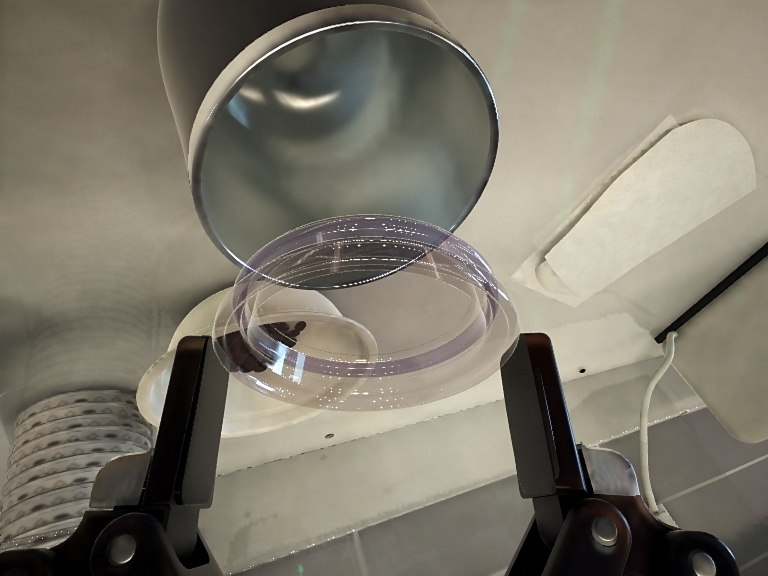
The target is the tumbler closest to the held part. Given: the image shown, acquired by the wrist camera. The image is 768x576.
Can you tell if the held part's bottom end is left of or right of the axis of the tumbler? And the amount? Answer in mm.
left, 10 mm

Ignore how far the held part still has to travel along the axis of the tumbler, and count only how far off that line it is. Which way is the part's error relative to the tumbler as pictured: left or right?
Left

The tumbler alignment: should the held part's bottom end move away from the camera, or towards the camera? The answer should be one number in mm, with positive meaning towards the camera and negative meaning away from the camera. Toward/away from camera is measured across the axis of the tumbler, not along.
27

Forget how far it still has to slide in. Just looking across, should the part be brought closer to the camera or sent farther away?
closer
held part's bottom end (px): (367, 302)
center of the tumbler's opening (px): (359, 190)
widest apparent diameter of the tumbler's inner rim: 303 px
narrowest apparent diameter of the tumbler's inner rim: 239 px
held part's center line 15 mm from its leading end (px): (368, 348)
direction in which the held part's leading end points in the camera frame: [-0.05, -0.80, 0.60]
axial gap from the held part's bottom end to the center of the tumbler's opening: 15 mm
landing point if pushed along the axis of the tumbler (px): (352, 265)
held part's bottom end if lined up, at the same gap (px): (378, 229)
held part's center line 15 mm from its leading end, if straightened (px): (384, 346)
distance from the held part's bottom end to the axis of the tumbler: 28 mm
